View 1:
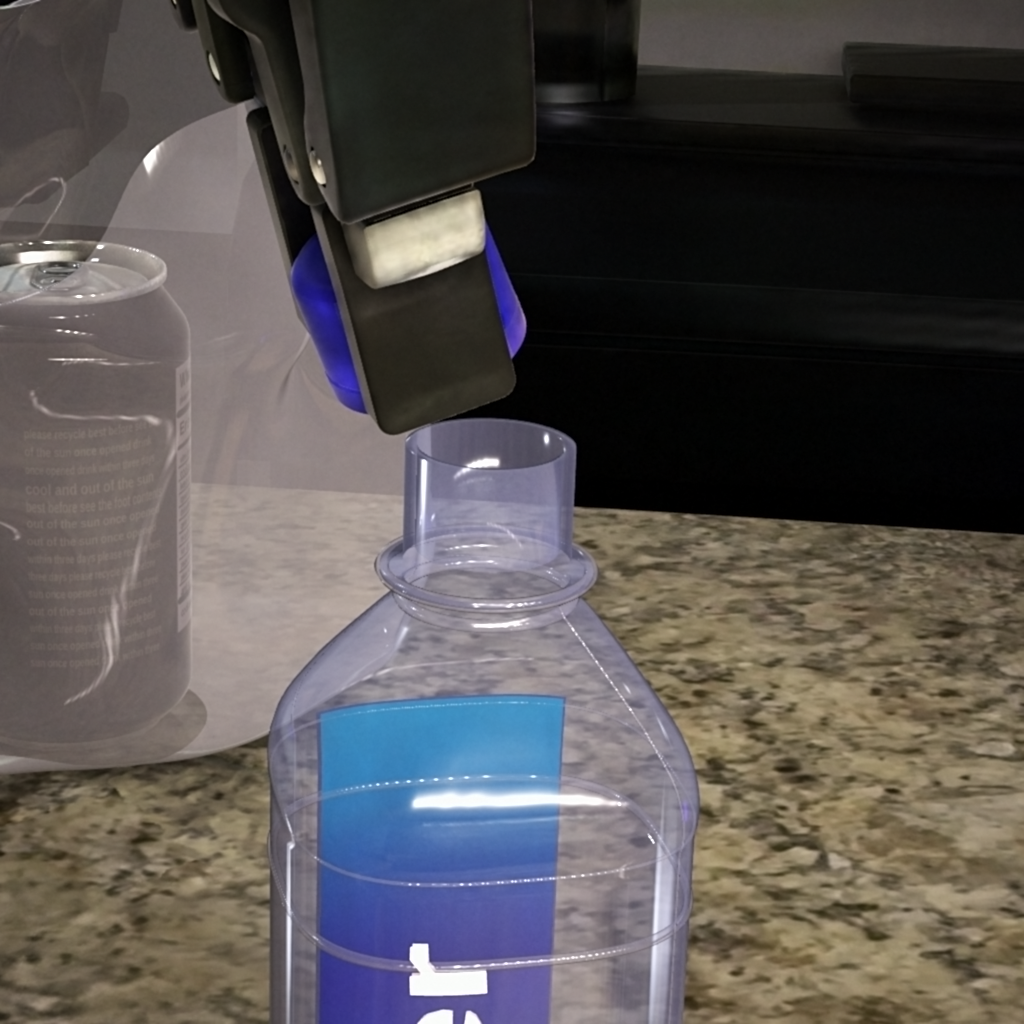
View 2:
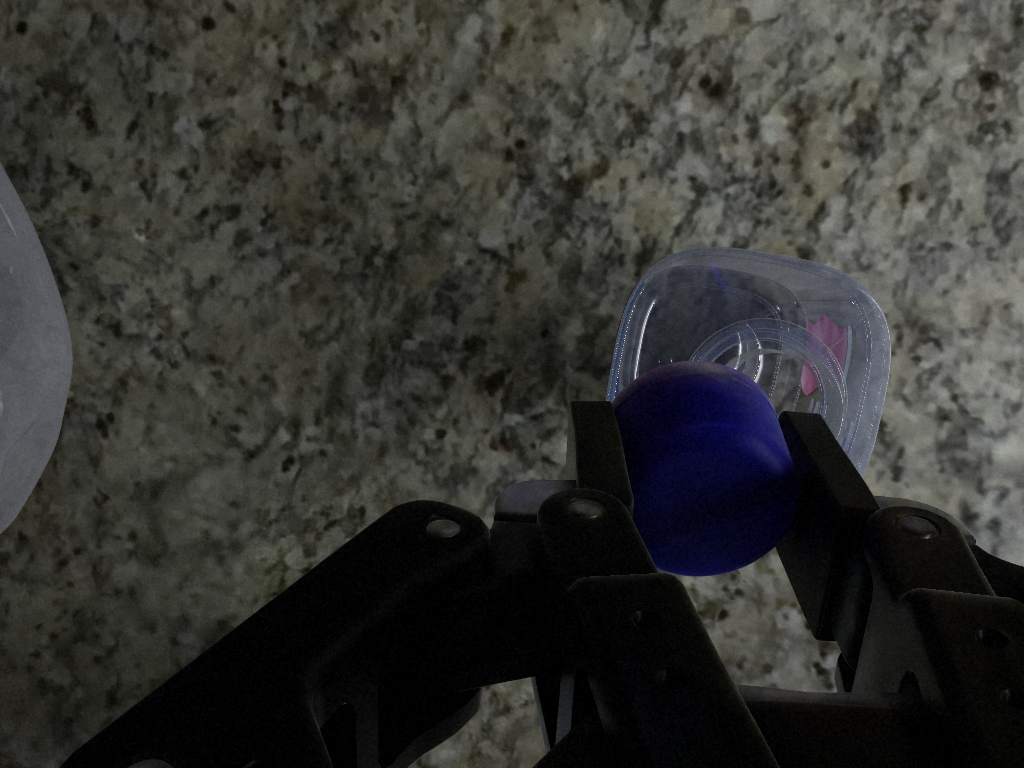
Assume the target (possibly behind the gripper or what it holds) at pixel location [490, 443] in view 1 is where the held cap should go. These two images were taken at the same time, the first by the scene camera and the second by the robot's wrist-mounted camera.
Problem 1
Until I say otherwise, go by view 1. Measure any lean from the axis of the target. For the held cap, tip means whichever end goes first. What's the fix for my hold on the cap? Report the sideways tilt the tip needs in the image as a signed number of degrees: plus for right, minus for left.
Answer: -21°

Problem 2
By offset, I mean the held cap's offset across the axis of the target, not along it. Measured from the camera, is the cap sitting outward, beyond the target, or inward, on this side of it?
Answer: Outward

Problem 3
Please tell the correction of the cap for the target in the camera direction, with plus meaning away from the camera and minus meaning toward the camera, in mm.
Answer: -13.6 mm

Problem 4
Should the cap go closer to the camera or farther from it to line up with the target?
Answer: Closer

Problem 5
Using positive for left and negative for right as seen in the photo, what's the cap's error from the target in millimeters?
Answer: +9.5 mm

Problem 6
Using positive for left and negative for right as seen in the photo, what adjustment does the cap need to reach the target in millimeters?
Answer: -9.5 mm

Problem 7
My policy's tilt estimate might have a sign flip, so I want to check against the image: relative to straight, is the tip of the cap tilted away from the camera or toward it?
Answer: The tip is tilted away from the camera.

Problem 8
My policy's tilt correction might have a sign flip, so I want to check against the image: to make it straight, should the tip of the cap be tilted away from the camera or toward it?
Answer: The tip should be tilted toward the camera.

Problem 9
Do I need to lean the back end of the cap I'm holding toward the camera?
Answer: No.
